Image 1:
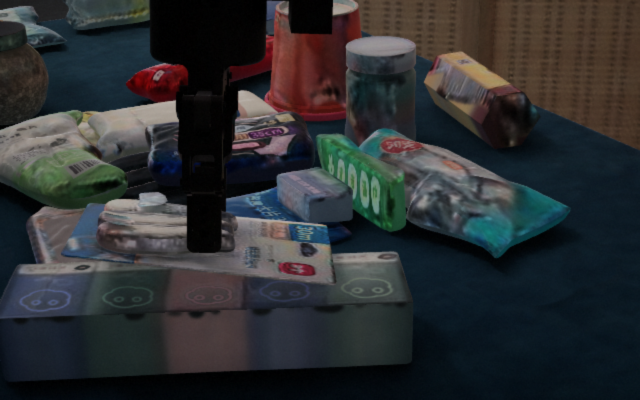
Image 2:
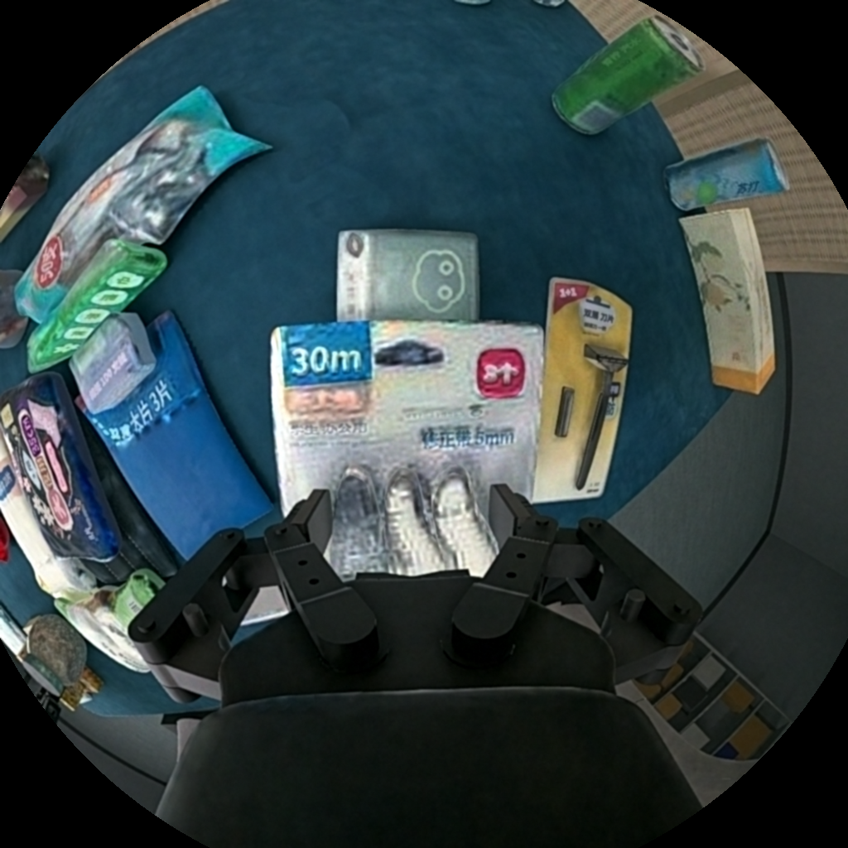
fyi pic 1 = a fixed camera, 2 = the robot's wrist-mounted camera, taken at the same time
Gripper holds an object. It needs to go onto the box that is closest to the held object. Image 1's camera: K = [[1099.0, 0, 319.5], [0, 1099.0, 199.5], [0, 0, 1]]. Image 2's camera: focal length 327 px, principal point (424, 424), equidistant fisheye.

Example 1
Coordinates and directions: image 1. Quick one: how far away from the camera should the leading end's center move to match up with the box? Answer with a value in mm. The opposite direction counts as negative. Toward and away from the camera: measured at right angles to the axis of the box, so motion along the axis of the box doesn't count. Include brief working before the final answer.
Image 1: leading end at (203, 242), box at (206, 282)
Image 2: leading end at (411, 506), box at (411, 481)
Let g be the gap along the axis, d the offset away from image 1's camera, and s the offset to the right in image 1
s ≈ 0.1 mm
In image 1 it looks 27.4 mm out along the axis: 0.88 g + 0.48 d = 27.4
In image 2 it looks -5.1 mm across the axis (right is positive): -0.96 d + 0.28 s = -5.1
Solving: g = 28.2 mm, d = 5.3 mm
=> -5.3
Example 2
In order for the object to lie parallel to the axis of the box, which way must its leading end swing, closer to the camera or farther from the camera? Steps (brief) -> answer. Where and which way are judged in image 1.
If it were straight, the object would be seen about 63° from end-on
It's seen about 72° from end-on
Its tail end leans 72 - 63 = 9° farther from the camera, so its leading end points closer to the camera
=> farther
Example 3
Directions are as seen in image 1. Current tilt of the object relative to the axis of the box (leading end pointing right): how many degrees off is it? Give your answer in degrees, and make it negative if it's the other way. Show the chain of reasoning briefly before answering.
Leading end at (203, 242)
10 mm back along its center line: (204, 228)
If it were straight, that would be at (202, 229)
The difference has a component of 2.2 px right
At about 1.49 px/mm, that's 2.2 / 1.49 = 1.5 mm
Its tail end leans asin(1.5 / 10) = 9° that way, so its leading end points left
=> -9
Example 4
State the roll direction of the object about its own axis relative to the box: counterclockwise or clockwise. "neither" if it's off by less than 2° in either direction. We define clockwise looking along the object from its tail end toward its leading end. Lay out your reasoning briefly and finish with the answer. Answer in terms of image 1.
Across its leading end, its midline runs from (72, 230) to (331, 253)
Matched to the box, that would run from (72, 230) to (331, 253)
So it's rolled about 0°
=> neither
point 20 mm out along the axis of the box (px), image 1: (204, 256)
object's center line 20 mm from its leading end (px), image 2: (412, 522)
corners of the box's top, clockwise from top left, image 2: (334, 226), (479, 234), (462, 629), (365, 644)
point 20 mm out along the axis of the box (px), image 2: (418, 496)
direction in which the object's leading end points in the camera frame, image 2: [-0.06, -0.11, 0.99]
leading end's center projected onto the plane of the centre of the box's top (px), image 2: (402, 482)
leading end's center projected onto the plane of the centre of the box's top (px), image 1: (205, 278)
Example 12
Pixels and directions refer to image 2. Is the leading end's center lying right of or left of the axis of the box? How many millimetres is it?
left, 5.1 mm
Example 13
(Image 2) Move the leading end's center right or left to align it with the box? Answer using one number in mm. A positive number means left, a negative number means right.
-5.1
